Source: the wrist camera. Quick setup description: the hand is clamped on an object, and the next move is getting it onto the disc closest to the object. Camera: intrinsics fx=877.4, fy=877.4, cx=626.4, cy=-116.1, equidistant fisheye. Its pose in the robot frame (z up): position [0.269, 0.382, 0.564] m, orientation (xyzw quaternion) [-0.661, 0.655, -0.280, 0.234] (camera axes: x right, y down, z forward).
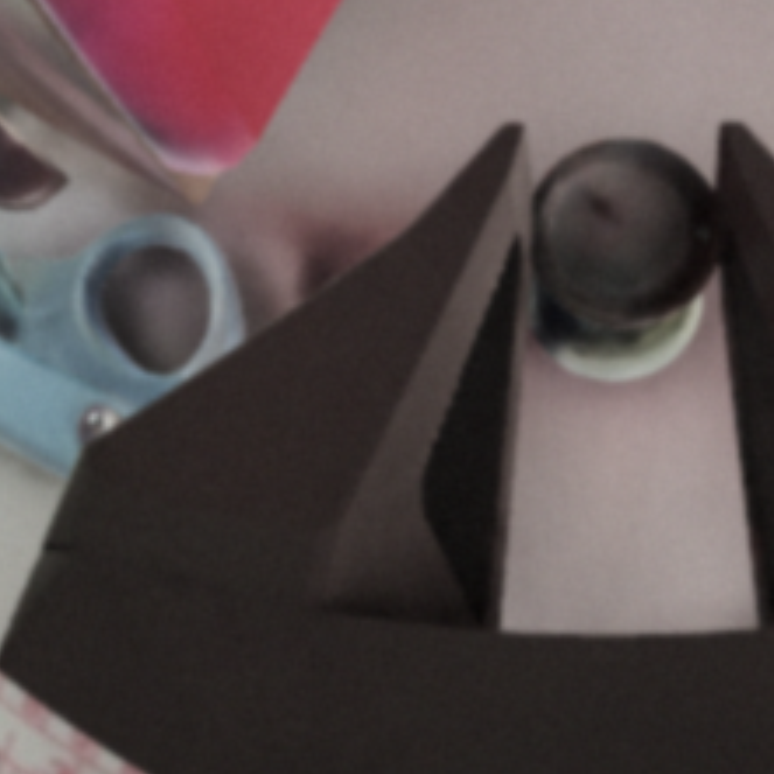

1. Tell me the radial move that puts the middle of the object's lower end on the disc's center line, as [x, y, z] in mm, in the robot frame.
[-0.4, 0.1, 0.0]

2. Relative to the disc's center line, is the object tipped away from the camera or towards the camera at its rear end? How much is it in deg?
8° towards

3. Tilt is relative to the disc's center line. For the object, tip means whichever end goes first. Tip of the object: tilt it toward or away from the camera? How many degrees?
Toward, 8°

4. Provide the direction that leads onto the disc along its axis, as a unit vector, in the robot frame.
[0.00, 0.00, -1.00]

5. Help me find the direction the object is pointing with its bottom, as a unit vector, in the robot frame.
[0.13, -0.07, -0.99]

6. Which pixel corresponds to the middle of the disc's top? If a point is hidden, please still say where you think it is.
(613, 292)

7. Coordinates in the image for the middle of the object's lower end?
(624, 233)

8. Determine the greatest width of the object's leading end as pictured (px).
195

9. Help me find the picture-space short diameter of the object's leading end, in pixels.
184

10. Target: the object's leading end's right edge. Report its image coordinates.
(721, 248)

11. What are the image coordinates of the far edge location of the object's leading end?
(640, 144)

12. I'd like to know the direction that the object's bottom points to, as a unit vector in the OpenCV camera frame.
[0.01, 0.58, 0.82]

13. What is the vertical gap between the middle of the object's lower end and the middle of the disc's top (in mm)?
28.8

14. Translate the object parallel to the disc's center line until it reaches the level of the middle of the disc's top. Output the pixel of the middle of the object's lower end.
(613, 290)
